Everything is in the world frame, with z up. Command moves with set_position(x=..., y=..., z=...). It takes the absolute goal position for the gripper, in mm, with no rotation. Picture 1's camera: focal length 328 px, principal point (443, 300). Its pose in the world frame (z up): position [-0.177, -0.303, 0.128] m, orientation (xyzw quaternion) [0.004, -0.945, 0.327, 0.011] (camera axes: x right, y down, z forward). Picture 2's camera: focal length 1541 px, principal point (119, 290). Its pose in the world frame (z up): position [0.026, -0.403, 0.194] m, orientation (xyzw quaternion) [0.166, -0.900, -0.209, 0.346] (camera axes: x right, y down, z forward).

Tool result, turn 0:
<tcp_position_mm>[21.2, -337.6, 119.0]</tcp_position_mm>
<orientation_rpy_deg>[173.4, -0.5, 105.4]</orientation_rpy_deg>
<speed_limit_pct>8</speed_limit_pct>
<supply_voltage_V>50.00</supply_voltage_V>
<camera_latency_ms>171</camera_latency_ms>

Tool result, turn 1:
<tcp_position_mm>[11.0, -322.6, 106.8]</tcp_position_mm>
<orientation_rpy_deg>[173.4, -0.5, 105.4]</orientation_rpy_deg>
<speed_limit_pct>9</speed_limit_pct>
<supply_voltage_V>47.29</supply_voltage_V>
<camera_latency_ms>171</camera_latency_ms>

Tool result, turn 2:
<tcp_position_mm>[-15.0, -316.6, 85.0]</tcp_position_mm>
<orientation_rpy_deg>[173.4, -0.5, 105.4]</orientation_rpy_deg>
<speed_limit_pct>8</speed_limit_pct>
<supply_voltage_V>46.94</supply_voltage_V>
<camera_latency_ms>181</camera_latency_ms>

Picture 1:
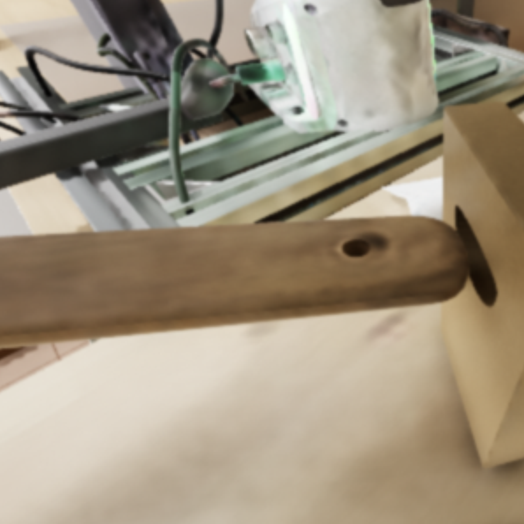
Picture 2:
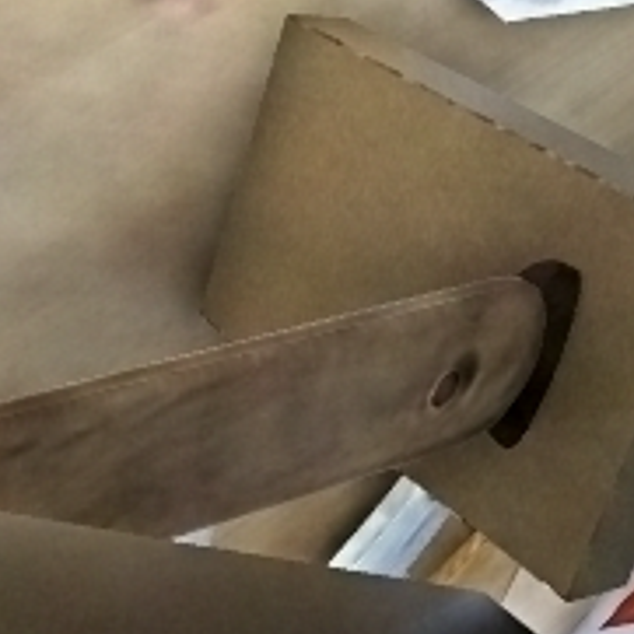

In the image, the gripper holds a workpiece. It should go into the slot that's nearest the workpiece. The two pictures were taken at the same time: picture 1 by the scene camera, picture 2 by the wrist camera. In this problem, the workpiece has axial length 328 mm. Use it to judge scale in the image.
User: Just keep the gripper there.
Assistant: set_position(x=-15.0, y=-316.6, z=85.0)
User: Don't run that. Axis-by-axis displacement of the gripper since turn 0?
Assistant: [-36.2, 21.0, -34.0]
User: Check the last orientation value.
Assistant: [173.4, -0.5, 105.4]
